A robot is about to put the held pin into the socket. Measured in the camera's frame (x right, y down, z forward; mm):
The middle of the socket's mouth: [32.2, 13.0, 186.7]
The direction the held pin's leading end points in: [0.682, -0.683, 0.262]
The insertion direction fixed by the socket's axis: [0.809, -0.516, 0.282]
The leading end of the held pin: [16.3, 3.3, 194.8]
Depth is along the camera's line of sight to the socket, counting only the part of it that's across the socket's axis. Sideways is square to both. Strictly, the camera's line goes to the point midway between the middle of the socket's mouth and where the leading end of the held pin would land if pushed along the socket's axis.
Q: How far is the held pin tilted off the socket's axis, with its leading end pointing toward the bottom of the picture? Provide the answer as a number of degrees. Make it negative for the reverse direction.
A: -12
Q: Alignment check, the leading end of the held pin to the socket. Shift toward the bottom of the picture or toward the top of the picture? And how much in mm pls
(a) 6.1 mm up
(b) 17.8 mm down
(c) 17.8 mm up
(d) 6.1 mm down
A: b
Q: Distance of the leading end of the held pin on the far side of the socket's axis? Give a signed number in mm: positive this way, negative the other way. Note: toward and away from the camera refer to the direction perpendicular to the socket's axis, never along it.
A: 8.2
